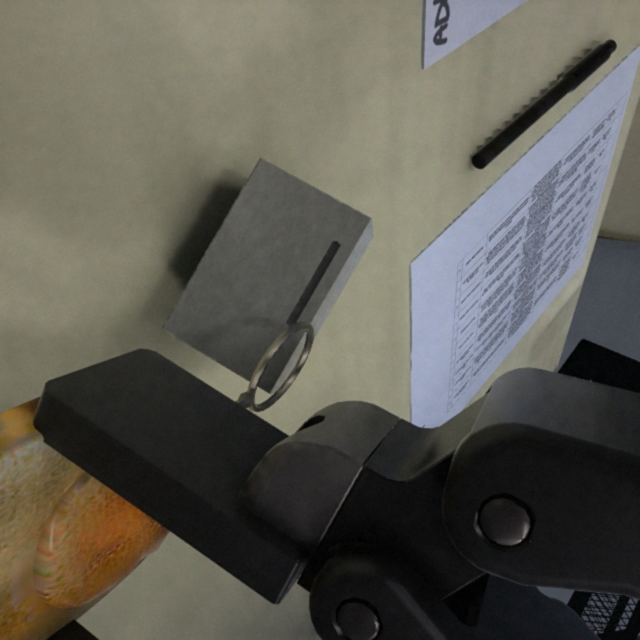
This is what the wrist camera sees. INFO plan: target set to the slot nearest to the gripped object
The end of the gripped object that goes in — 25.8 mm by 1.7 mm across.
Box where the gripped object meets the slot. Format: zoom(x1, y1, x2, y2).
zoom(140, 200, 500, 560)
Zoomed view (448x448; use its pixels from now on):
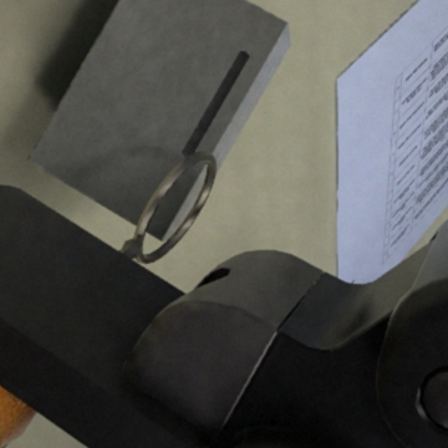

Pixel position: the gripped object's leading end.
[206, 192]

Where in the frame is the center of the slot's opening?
[215, 104]

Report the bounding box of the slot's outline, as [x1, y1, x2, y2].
[180, 48, 251, 160]

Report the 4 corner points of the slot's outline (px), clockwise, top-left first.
[241, 48], [251, 54], [189, 160], [180, 154]

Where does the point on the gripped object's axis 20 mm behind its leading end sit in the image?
[157, 217]

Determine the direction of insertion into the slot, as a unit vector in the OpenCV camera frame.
[0.11, 0.06, 0.99]

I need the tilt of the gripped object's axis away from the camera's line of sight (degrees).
32°

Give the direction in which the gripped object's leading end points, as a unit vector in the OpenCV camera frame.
[0.45, -0.19, 0.87]

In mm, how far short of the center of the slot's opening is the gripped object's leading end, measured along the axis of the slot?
Unclear when looking along the axis: probably 0 to 17 mm. A look from the side would help.

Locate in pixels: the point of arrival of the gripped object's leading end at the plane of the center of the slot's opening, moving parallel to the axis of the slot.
[208, 192]

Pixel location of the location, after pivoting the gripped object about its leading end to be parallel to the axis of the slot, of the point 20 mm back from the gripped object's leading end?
[192, 192]

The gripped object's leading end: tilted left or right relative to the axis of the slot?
Right

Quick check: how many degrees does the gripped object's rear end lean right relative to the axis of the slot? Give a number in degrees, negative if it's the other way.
-21

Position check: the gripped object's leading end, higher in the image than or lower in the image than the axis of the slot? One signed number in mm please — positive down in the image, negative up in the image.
19.1

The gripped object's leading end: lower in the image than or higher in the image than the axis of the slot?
Lower

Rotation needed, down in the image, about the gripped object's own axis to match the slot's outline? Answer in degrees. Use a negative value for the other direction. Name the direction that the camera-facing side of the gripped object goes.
1

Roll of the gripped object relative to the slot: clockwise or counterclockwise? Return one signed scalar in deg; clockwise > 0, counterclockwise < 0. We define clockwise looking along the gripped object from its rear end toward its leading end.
-1

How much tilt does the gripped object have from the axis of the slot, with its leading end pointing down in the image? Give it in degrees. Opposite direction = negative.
-14

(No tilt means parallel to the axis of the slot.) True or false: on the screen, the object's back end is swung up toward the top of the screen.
False

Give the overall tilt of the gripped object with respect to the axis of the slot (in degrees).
25°
